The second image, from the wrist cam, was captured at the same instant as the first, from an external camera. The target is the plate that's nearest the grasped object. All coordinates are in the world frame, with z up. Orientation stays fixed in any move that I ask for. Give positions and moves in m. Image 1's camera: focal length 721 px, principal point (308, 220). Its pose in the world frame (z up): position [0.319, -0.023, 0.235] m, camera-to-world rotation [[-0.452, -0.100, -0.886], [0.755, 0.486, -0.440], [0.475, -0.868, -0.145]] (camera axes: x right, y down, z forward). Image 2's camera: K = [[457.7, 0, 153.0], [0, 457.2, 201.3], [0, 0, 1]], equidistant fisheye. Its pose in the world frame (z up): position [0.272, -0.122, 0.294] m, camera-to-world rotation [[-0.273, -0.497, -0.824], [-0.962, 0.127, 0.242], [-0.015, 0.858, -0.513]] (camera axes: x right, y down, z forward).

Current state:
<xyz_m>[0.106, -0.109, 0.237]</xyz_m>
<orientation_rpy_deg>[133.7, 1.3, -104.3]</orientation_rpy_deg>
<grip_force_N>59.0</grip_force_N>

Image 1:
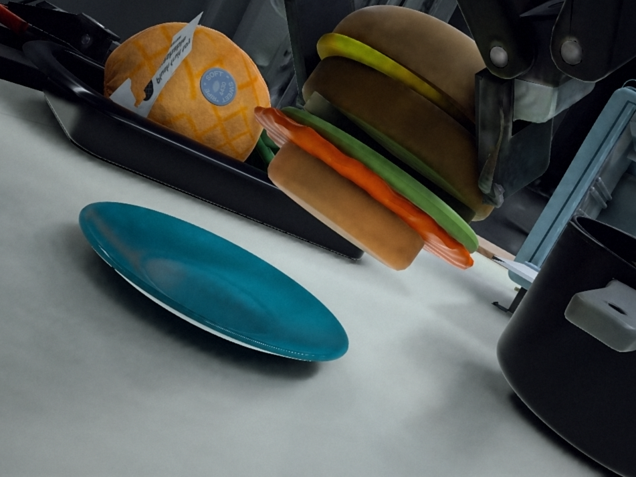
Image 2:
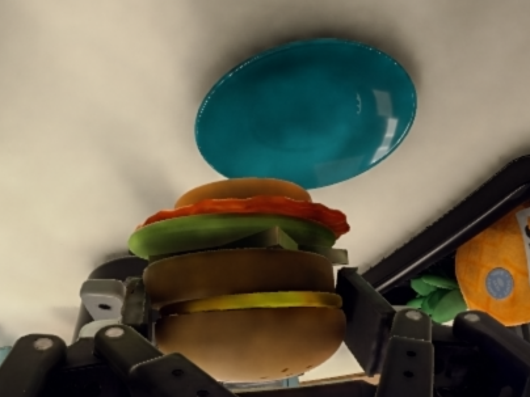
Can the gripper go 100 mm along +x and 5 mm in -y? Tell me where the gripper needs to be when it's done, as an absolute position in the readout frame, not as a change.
[0.206, -0.114, 0.237]
